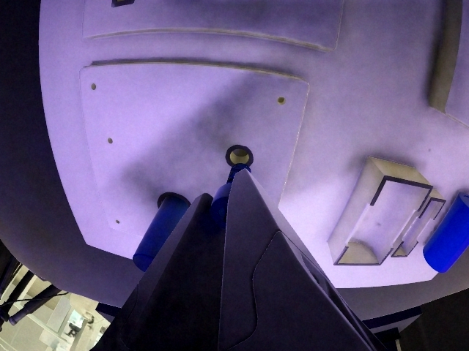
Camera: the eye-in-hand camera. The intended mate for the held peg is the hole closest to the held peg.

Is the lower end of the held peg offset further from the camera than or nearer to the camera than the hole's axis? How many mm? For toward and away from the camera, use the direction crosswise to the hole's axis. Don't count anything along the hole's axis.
0.5 mm nearer

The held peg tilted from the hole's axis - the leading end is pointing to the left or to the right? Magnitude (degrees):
Hard to tell from this view: probably between 19° left and 11° right. A closer look or another angle would help.

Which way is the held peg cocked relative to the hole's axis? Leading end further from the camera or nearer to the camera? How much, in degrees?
Can't tell exactly from this view: probably between 22° nearer and 8° further. I'd look again from closer, or from another side.
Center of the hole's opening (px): (239, 157)
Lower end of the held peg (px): (240, 171)
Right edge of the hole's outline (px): (248, 159)
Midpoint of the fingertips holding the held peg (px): (228, 195)
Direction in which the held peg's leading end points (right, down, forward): [0.13, -0.46, 0.88]
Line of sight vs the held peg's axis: 27°
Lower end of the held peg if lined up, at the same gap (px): (236, 172)
